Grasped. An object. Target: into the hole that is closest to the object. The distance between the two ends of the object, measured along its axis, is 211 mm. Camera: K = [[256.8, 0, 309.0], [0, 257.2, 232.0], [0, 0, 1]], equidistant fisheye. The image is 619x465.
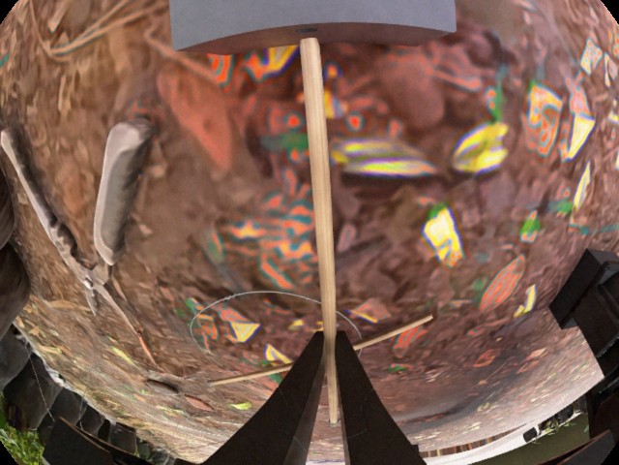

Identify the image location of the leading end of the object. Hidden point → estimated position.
[309, 39]
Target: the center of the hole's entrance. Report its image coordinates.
[306, 30]
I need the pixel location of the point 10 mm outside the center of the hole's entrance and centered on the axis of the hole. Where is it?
[308, 63]
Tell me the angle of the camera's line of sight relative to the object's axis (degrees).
73 degrees
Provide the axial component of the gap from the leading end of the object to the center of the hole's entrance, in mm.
3.1 mm
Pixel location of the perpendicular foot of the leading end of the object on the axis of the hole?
[307, 40]
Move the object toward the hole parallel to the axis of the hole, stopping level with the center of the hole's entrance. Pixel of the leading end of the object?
[308, 29]
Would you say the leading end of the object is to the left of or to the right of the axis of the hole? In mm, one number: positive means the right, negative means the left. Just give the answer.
0.6
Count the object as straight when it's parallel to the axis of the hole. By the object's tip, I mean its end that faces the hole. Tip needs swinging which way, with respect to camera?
Toward the camera.
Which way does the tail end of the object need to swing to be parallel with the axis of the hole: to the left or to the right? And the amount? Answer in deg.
Left, 2 degrees
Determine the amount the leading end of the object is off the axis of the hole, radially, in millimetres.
1.6 mm
